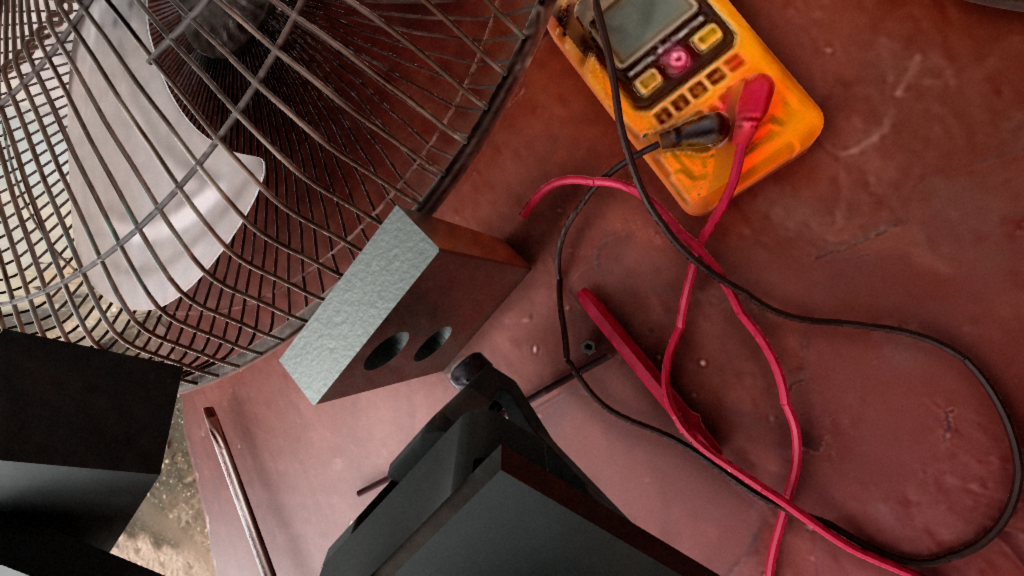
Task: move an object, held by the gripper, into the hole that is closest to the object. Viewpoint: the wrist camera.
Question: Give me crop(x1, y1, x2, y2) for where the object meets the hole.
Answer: crop(380, 300, 510, 430)
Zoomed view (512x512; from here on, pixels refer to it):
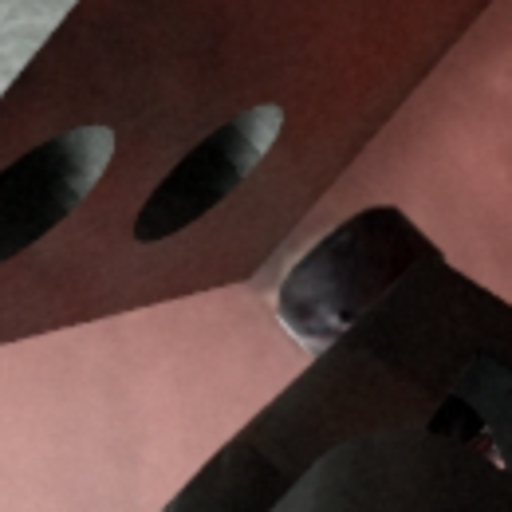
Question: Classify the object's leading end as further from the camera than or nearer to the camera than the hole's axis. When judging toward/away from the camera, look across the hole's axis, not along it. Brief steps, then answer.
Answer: Leading end at [328, 252], hole at [208, 174]
Gap along the axis ≈ 11.8 mm
Pushed straight in, it lands at [253, 170]
Its miss has a component of 27.1 px further from the camera
Scale that way ≈ 2.99 px/mm
Offset = 27.1 / 2.99 = 9.1 mm
=> further
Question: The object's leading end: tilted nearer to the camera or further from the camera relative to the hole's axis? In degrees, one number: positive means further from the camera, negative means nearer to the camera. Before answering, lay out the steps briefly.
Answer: If it were straight, the object would be seen about 76° from end-on
It's seen about 76° from end-on
Its tail end leans 76 - 76 = 0°
=> 0
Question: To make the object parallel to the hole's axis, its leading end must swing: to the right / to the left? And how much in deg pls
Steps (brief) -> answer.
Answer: Leading end at [328, 252]
20 mm back along its center line: [459, 398]
If it were straight, that would be at [459, 398]
The difference has a component of 0.2 px to the left
At about 10.28 px/mm, that's 0.2 / 10.28 = 0.0 mm
Its tail end leans asin(0.0 / 20) = 0° that way
=> 0 deg
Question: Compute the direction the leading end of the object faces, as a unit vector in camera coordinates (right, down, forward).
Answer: [-0.68, -0.68, 0.28]
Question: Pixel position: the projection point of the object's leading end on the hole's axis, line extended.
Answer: [286, 260]
